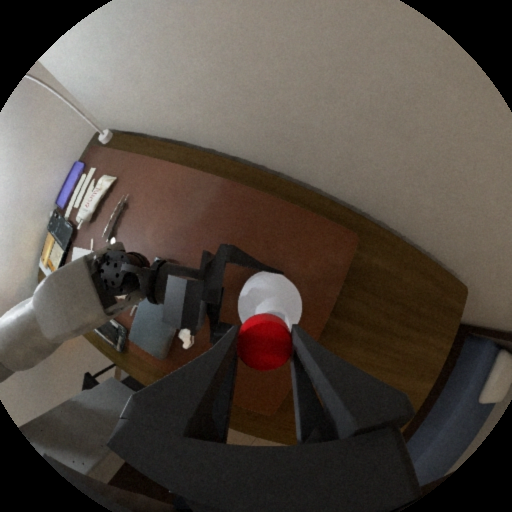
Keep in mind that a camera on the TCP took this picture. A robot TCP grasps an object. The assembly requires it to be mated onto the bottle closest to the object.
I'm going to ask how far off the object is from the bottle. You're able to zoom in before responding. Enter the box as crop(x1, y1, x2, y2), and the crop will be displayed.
crop(210, 280, 310, 380)
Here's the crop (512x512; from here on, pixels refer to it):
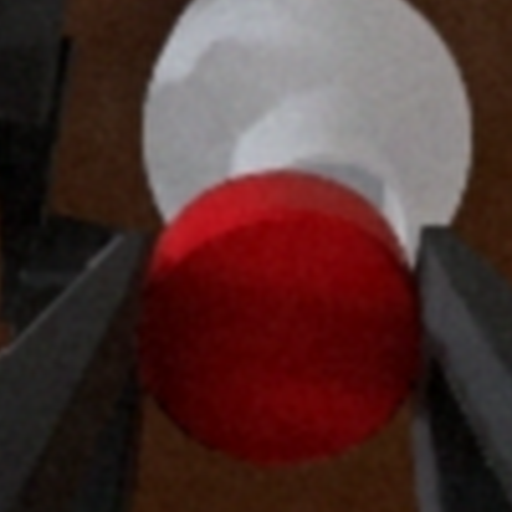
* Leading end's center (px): [279, 294]
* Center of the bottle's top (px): [329, 236]
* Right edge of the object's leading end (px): [411, 291]
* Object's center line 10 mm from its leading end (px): [280, 327]
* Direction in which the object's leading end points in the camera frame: [0.02, 0.03, 1.00]
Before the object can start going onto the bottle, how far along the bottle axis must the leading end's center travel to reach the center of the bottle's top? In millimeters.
Can't tell exactly when looking along the axis: roughly 20 to 36 mm. A look from the side would settle it.
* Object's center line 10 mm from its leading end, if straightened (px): [280, 321]
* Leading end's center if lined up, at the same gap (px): [342, 291]
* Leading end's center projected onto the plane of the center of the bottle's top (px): [277, 238]
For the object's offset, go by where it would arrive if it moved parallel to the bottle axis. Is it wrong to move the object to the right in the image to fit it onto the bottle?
No
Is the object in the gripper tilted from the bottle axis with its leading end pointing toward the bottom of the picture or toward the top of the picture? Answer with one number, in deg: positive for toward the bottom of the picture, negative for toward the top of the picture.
-4
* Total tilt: 4 degrees
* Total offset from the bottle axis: 7.4 mm
